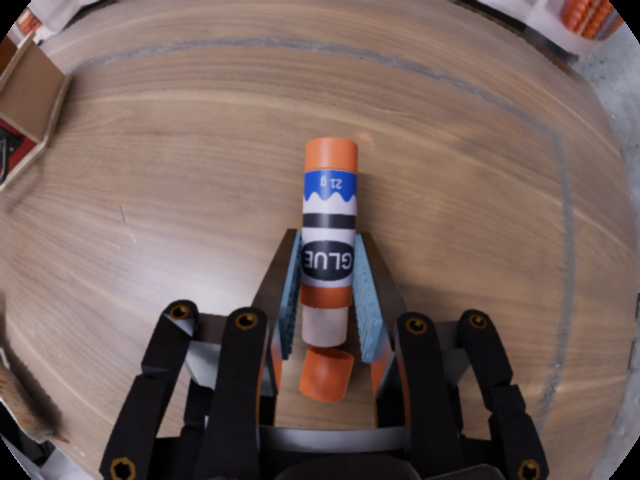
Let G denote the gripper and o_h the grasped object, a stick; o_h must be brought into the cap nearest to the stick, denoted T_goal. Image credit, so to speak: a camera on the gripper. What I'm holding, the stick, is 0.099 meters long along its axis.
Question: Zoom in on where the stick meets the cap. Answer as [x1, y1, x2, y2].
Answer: [180, 170, 420, 410]
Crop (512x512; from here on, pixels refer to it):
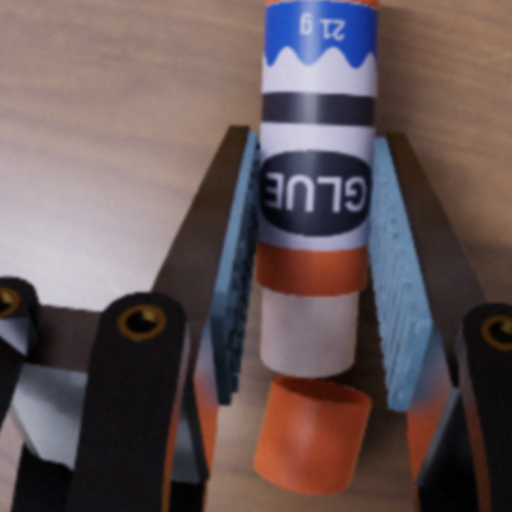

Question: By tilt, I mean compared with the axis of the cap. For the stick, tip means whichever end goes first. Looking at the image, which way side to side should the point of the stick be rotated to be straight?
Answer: Left

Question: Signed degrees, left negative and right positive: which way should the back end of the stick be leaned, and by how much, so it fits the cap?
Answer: +9°

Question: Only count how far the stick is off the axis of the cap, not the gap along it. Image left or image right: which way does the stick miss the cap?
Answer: Image left

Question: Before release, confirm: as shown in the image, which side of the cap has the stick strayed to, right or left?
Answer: Left

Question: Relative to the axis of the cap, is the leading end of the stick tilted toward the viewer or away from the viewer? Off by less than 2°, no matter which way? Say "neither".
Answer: away

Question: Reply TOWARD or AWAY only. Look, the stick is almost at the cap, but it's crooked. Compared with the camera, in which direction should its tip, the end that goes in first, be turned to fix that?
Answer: TOWARD

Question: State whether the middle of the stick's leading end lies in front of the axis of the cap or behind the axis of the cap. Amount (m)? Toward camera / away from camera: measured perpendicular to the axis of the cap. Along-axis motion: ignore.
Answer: Hard to tell from this view: somewhere between 0.0080 m in front and 0.0040 m behind. I'd look again from closer, or from another side.

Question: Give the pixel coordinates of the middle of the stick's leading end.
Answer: [307, 357]

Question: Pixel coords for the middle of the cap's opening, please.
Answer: [322, 389]

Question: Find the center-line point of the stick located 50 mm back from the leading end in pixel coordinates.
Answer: [316, 154]

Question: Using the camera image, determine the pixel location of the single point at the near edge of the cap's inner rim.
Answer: [321, 400]

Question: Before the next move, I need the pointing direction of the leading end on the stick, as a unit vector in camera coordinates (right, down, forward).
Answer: [-0.04, 1.00, 0.05]

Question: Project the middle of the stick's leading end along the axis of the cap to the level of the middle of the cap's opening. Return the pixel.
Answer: [299, 389]

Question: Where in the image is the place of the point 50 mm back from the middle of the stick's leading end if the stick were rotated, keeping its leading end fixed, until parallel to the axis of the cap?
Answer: [350, 162]
